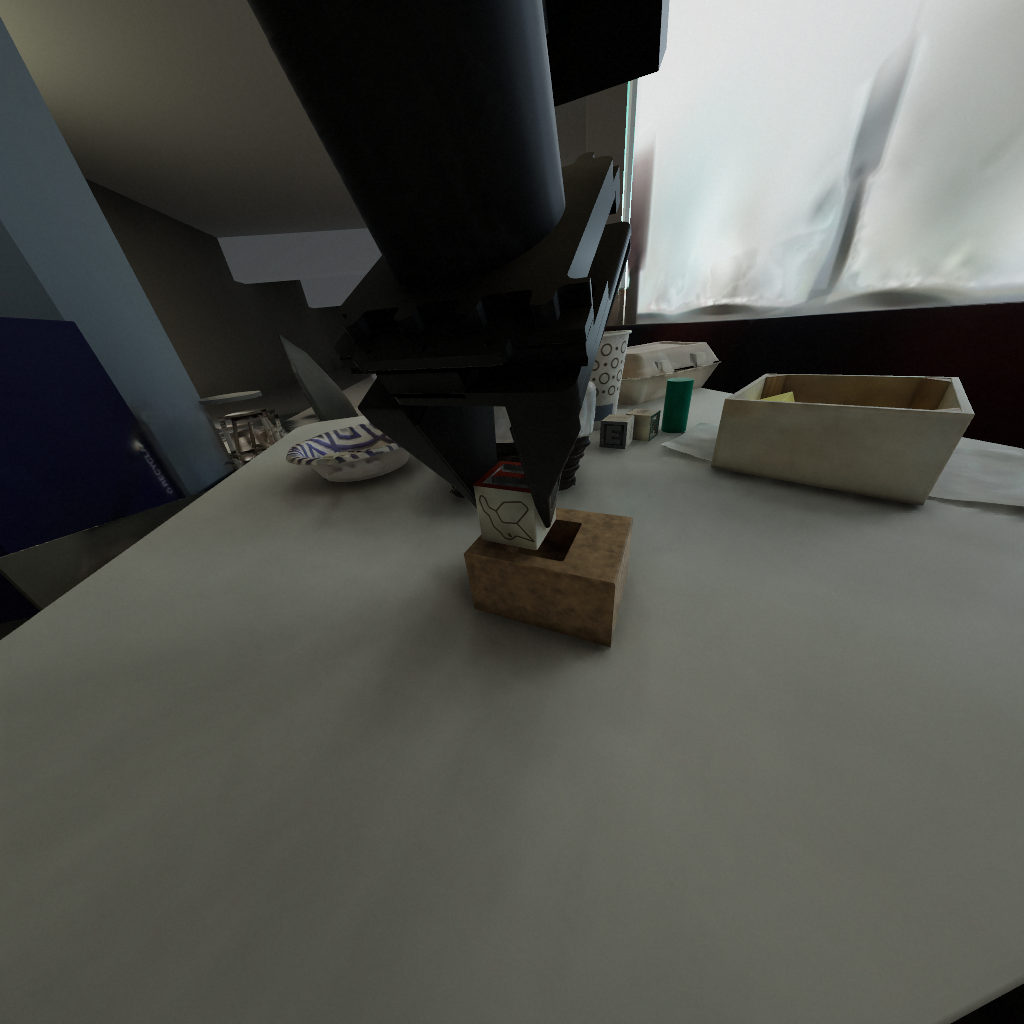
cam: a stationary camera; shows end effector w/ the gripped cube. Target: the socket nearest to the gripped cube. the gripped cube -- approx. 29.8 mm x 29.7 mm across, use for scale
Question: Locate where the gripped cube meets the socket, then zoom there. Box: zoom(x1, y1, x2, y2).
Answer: zoom(440, 410, 670, 640)
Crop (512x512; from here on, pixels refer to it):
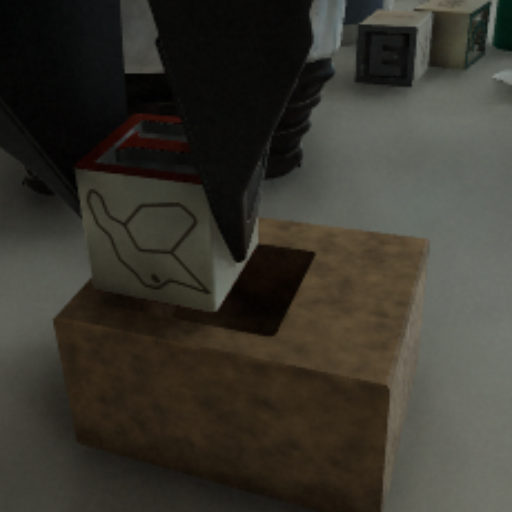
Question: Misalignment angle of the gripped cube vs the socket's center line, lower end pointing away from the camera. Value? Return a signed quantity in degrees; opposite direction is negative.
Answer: 2
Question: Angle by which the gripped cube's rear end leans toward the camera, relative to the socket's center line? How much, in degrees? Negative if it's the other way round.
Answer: 2
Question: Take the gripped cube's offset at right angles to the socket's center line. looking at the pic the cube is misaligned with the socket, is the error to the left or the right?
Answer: to the left
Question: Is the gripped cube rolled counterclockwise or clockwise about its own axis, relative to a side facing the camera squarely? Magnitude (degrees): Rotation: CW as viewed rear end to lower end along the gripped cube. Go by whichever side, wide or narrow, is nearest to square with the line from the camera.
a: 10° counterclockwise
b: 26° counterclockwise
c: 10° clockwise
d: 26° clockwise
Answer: d
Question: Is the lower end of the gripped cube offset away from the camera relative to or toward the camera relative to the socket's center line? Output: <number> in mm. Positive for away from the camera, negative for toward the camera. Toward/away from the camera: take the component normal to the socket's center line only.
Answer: 2.7
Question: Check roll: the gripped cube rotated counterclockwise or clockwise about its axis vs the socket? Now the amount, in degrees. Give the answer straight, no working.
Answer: 0°
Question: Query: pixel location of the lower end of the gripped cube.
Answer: (178, 265)
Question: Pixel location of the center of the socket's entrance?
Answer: (222, 279)
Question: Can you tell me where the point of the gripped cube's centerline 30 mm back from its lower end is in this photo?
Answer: (167, 147)
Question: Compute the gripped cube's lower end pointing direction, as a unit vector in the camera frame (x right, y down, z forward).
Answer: [0.09, 0.86, 0.51]
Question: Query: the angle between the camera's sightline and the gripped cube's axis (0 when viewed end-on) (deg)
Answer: 56°
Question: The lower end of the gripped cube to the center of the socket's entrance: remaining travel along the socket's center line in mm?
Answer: 3.0 mm
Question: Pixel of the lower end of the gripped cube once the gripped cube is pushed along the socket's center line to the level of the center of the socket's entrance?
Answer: (179, 275)
